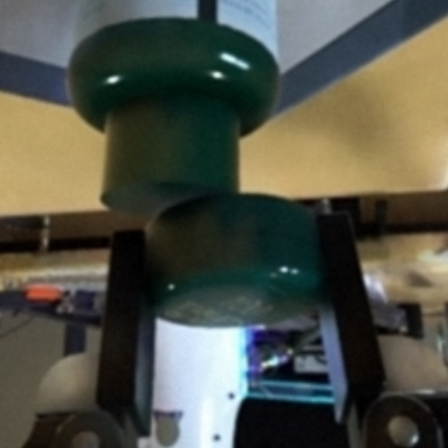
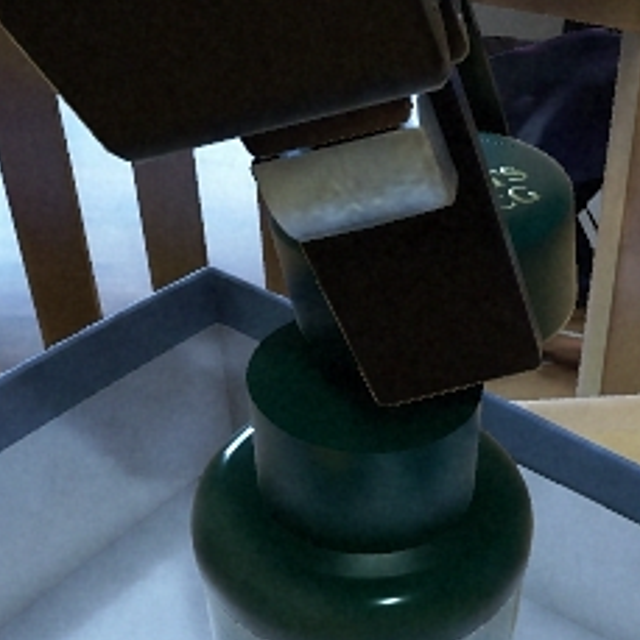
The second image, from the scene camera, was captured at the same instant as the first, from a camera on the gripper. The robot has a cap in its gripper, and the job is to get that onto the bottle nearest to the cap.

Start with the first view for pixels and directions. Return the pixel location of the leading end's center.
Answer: (230, 229)
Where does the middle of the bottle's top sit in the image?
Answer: (170, 202)
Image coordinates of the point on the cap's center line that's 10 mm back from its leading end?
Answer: (233, 271)
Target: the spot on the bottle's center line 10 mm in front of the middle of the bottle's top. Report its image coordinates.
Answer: (168, 248)
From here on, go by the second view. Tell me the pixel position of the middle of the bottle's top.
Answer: (368, 375)
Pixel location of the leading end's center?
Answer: (439, 301)
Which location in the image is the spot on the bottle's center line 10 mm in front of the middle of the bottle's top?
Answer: (367, 315)
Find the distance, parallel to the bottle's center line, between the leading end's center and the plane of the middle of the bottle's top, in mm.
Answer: 4.0 mm
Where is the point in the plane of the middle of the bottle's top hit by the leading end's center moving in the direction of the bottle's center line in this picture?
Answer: (438, 324)
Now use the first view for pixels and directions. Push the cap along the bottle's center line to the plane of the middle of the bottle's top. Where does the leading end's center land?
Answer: (230, 212)
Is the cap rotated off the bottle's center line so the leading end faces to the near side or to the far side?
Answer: Far side
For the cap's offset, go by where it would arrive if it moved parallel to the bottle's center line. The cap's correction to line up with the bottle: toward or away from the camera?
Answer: Toward
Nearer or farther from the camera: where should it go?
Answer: nearer
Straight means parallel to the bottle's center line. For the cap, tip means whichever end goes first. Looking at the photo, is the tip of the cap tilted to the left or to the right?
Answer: To the left.
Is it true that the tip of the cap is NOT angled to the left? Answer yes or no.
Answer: no
